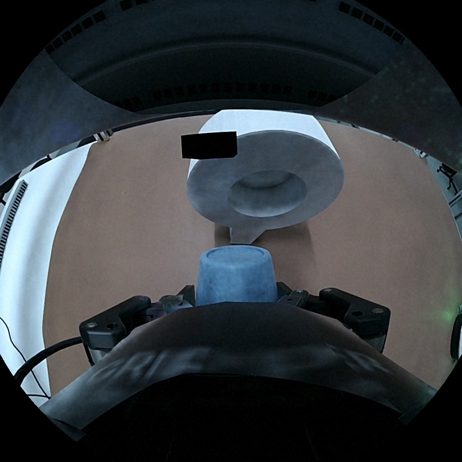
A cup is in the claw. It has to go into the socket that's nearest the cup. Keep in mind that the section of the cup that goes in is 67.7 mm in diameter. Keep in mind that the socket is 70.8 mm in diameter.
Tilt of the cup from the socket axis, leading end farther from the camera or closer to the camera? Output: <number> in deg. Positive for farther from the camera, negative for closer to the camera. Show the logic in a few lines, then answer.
If it were straight, the cup would be seen about 73° from end-on
It's seen about 106° from end-on
Its rear end leans 106 - 73 = 33° farther from the camera, so its leading end points closer to the camera
So: -33

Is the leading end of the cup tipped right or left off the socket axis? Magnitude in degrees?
right, 3°
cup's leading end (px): (235, 253)
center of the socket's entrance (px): (267, 197)
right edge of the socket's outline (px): (306, 195)
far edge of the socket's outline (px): (266, 216)
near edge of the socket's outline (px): (269, 169)
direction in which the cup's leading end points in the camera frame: [-0.04, -0.99, -0.16]
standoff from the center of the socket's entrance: 49.3 mm
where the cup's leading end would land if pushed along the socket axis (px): (233, 198)
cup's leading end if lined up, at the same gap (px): (274, 251)
